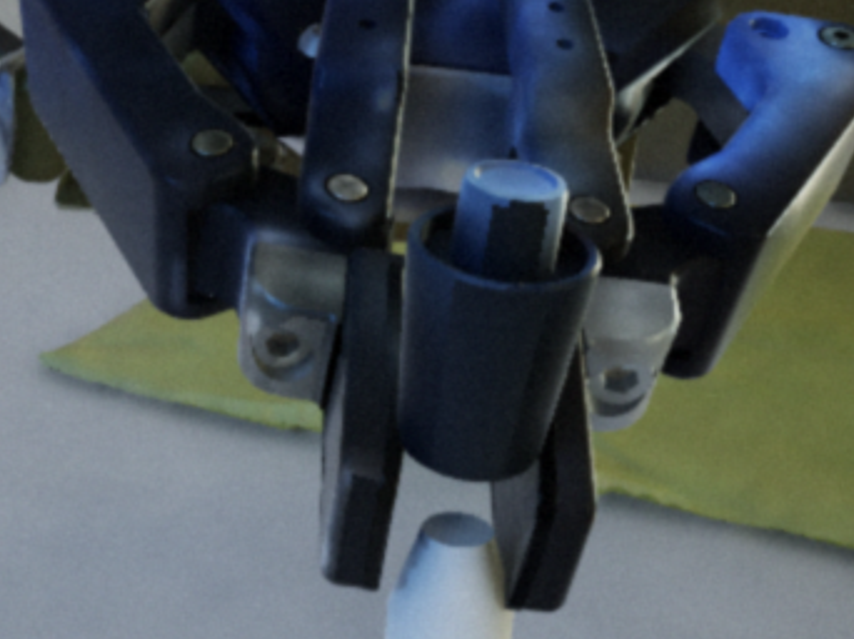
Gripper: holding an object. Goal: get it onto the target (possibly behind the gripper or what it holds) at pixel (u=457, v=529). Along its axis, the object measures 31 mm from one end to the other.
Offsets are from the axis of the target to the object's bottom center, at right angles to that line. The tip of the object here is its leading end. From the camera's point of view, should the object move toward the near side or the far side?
Toward the far side.
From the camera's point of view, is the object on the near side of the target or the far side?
The near side.
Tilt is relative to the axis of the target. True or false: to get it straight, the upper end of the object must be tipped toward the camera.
False
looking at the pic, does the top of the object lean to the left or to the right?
right
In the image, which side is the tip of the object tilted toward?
Left
